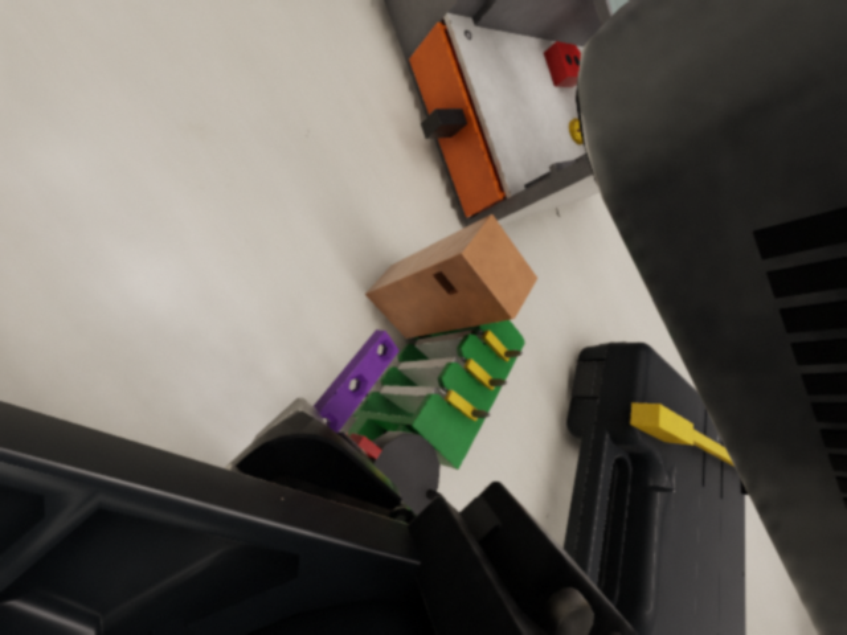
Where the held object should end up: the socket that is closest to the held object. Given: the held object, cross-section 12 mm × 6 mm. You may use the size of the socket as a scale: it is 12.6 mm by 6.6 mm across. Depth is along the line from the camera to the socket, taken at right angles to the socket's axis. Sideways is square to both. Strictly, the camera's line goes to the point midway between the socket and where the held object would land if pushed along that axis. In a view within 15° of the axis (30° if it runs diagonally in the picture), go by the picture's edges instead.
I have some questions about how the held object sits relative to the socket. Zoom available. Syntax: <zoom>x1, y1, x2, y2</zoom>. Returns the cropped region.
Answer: <zoom>280, 210, 480, 410</zoom>
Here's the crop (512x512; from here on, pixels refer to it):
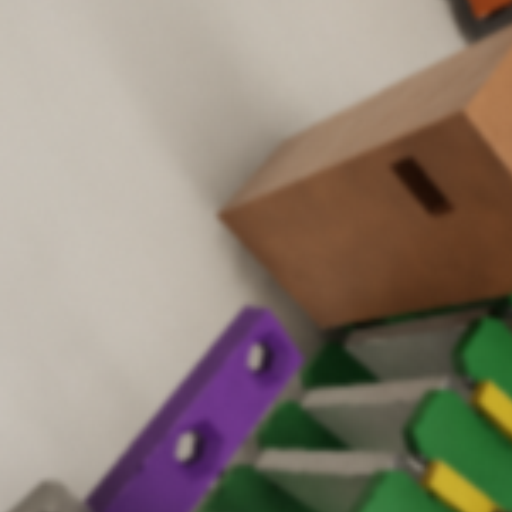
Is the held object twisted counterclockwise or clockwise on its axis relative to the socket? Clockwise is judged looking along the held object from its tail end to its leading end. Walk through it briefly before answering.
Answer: Across its leading end, its midline runs from [256, 305] to [292, 357]
Matched to the socket, that would run from [250, 306] to [299, 357]
So it's rolled about 17° clockwise
So: clockwise
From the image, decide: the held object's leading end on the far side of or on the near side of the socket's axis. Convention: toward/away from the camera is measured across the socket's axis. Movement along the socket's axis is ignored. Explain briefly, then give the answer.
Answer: Leading end at [275, 332], socket at [421, 187]
Gap along the axis ≈ 35.8 mm
Pushed straight in, it lands at [389, 187]
Its miss has a component of 20.1 px to the far side
Scale that way ≈ 3.3 px/mm
Offset = 20.1 / 3.3 = 6.1 mm
So: far side
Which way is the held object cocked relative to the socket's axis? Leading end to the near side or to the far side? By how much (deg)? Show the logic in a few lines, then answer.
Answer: If it were straight, the held object would be seen about 66° from end-on
It's seen about 65° from end-on
Its tail end leans 66 - 65 = 1° to the near side, so its leading end points to the far side
So: far side, 1°
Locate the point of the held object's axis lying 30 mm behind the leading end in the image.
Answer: [158, 481]
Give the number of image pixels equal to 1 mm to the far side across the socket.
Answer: 3.4
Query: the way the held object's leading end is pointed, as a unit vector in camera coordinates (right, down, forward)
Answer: [0.51, -0.69, 0.51]
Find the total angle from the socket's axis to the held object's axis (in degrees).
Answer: 1°
